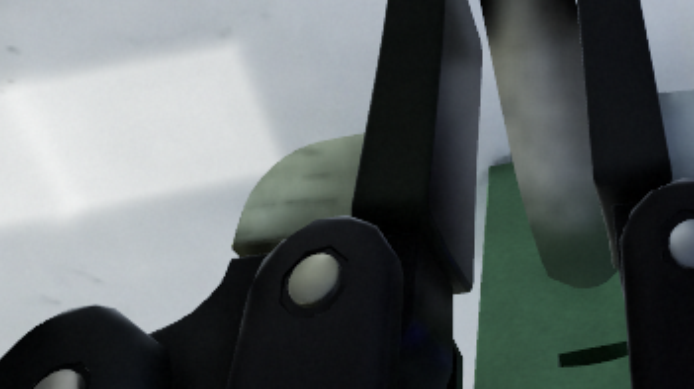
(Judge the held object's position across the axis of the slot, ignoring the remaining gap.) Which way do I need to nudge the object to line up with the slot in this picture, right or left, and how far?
Left, 2 mm

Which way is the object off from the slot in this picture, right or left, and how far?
Right, 2 mm

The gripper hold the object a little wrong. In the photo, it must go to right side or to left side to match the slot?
Left side

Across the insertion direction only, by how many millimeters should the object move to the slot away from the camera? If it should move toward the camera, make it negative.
+5 mm

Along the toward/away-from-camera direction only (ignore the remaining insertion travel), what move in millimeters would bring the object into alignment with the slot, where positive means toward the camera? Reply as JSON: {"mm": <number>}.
{"mm": -5}

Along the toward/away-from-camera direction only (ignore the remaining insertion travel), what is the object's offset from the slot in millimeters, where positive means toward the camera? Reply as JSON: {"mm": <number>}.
{"mm": 5}

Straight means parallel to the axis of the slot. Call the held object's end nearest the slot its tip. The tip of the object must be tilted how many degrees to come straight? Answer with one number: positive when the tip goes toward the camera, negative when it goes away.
+15°

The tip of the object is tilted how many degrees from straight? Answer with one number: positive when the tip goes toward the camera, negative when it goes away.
-15°
